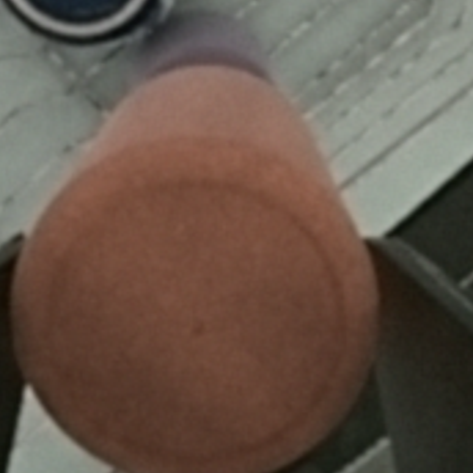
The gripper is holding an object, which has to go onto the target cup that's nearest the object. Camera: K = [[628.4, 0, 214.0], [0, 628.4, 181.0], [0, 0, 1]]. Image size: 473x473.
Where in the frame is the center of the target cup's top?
(209, 125)
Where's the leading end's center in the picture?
(207, 183)
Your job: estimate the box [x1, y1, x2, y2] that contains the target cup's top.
[137, 51, 281, 194]
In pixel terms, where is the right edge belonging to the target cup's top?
(282, 124)
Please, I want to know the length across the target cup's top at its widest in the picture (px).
145 px
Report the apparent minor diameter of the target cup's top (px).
142 px
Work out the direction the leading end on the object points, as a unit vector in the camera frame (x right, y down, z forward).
[0.01, -0.19, 0.98]
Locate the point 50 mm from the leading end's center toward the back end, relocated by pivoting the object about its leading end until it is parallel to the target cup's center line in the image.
(213, 230)
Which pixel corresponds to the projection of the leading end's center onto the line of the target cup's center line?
(212, 137)
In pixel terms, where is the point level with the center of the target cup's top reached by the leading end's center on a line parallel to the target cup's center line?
(204, 167)
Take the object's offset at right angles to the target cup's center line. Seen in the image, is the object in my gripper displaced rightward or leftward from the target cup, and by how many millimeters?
Leftward, 2.1 mm
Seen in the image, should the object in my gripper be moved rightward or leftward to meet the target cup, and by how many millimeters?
Rightward, 2.1 mm
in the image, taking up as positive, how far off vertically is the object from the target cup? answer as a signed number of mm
-17.6 mm
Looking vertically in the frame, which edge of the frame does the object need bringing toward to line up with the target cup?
The top edge
